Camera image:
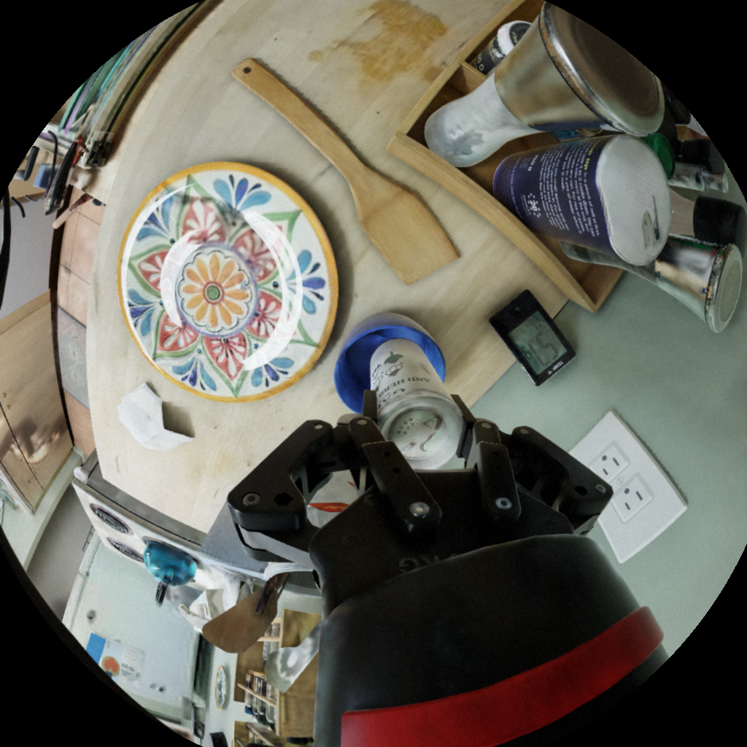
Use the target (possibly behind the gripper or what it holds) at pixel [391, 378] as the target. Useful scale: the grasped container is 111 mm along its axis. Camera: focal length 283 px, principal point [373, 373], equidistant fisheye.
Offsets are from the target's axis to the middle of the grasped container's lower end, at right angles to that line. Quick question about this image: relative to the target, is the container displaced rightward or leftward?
It's displaced rightward.
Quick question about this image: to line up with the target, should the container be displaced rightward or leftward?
It should be displaced leftward.
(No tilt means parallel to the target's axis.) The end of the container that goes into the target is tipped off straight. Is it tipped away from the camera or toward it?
away
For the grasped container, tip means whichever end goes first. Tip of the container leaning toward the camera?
No
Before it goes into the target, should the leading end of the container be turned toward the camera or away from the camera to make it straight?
toward
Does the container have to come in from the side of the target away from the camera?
No
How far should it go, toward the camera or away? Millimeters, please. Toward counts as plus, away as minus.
-21.8 mm
